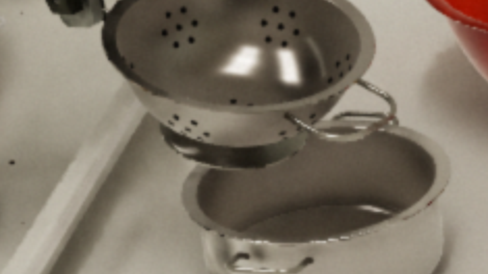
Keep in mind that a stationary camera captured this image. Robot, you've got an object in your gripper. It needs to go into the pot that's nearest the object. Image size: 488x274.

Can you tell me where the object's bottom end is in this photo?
[234, 127]
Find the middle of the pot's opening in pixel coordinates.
[315, 177]
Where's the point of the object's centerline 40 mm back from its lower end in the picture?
[239, 36]
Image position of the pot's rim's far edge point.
[306, 126]
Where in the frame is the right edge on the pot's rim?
[437, 161]
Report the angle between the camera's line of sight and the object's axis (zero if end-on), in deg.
55.7 degrees
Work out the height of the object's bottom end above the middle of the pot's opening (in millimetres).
14.6 mm
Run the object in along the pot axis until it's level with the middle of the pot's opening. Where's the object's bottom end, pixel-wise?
[238, 161]
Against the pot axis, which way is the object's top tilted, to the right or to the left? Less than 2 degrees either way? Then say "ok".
Right
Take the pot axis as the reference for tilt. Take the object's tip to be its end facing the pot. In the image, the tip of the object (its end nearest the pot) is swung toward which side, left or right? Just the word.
left
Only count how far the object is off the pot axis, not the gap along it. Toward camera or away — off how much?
22.4 mm away from the camera.
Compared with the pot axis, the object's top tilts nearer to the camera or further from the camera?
Nearer
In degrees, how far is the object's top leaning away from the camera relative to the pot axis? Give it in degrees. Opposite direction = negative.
-9.8
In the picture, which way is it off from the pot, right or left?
left
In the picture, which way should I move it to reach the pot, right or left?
right
